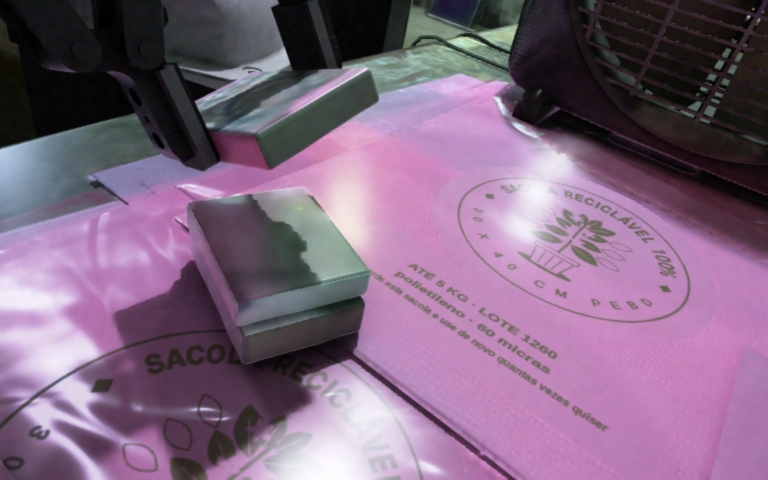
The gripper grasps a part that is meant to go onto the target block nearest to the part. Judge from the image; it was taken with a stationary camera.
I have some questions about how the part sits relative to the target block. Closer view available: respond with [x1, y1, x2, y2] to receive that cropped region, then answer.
[50, 0, 440, 390]
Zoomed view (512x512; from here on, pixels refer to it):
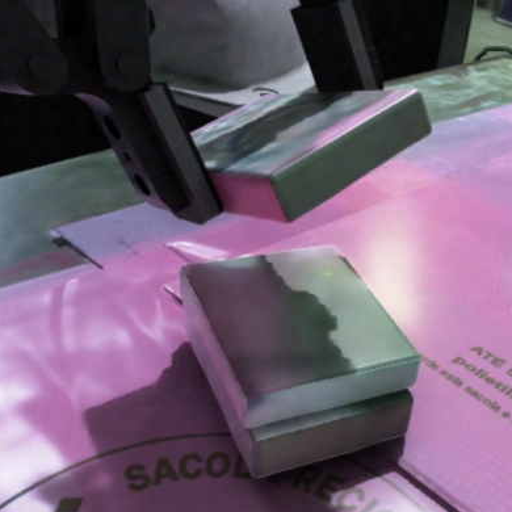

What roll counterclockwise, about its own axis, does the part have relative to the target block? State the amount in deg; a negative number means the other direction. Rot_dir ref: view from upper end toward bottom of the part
16

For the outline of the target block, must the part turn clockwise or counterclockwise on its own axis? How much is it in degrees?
Clockwise, 16 degrees

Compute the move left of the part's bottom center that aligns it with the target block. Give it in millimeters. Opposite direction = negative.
-7.5

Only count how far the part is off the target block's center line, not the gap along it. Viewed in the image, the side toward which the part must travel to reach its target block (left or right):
Right

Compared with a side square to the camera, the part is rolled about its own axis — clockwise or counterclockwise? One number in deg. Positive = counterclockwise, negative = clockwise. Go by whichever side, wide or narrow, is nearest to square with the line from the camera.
29

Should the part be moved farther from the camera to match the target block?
No

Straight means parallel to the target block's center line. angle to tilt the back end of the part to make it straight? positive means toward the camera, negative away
+8°

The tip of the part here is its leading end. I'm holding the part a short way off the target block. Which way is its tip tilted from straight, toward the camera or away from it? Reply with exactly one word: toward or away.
toward
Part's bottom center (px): [285, 169]
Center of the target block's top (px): [297, 308]
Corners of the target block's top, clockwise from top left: [177, 263], [335, 241], [425, 355], [245, 398]
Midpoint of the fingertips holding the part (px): [280, 156]
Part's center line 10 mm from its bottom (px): [272, 139]
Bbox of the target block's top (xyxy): [177, 241, 425, 398]
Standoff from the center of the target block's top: 46.9 mm
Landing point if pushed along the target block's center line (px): [276, 293]
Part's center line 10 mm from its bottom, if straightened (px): [287, 139]
